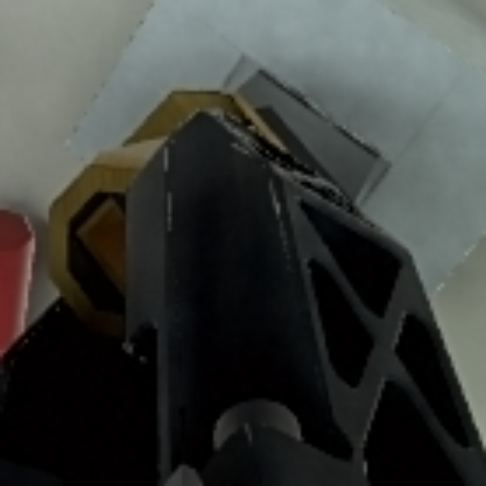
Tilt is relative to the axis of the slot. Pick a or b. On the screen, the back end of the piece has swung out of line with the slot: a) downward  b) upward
b
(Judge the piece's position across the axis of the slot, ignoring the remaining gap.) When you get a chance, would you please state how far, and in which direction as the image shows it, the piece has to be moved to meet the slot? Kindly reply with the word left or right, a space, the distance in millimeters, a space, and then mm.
left 2.6 mm
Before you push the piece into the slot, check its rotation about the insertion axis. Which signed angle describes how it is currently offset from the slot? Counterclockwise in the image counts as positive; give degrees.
-9°
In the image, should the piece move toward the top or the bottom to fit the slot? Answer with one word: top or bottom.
top
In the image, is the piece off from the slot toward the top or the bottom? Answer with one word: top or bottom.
bottom
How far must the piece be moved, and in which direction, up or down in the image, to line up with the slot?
4.8 mm up
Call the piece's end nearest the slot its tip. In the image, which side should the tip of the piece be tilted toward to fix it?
Left
